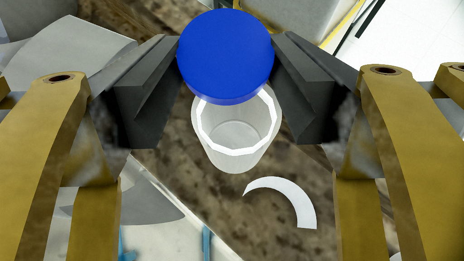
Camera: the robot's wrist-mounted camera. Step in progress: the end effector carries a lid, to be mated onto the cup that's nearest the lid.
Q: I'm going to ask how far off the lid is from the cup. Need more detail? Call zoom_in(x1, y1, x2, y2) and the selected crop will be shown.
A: zoom_in(100, 0, 360, 260)
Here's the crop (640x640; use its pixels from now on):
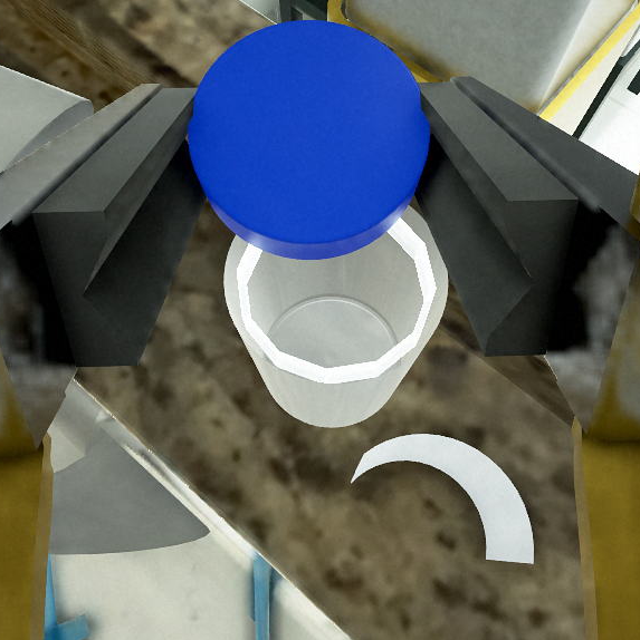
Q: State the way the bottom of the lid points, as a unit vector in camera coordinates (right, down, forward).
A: [-0.01, 0.18, 0.98]
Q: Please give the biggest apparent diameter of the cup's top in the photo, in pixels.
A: 197 px
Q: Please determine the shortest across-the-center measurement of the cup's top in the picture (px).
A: 178 px
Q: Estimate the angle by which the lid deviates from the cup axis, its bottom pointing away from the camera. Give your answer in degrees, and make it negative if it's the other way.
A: 10
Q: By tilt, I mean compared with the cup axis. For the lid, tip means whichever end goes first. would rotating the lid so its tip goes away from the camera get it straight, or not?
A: no
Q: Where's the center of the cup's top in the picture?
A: [335, 279]
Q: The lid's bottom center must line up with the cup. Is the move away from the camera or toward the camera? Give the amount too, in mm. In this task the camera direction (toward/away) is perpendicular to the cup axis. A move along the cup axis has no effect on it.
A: Toward, 25.4 mm
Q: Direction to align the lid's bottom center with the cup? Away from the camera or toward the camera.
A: Toward
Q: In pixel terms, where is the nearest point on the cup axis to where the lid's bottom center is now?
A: [336, 264]
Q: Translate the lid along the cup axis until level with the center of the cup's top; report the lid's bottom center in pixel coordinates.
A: [310, 170]
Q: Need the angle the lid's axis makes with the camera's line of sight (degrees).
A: 26°
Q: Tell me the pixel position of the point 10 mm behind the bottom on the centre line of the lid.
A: [308, 127]
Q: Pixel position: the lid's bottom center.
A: [309, 151]
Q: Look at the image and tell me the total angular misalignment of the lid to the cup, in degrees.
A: 10°
